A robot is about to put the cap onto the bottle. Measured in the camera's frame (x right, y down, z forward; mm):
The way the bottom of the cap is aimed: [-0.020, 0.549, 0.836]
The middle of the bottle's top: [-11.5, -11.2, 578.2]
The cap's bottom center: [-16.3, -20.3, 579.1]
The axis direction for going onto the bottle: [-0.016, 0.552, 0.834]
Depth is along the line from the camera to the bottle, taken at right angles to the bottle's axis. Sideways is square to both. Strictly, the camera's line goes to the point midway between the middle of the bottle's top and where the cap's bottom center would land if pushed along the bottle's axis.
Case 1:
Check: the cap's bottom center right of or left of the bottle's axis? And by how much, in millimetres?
Left, 4.7 mm
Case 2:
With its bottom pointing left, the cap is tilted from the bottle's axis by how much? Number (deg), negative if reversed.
0
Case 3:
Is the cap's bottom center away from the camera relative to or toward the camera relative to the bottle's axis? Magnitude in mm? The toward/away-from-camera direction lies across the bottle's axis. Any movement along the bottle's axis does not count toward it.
Away, 8.2 mm
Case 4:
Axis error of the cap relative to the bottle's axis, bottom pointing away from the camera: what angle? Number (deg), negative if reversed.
0
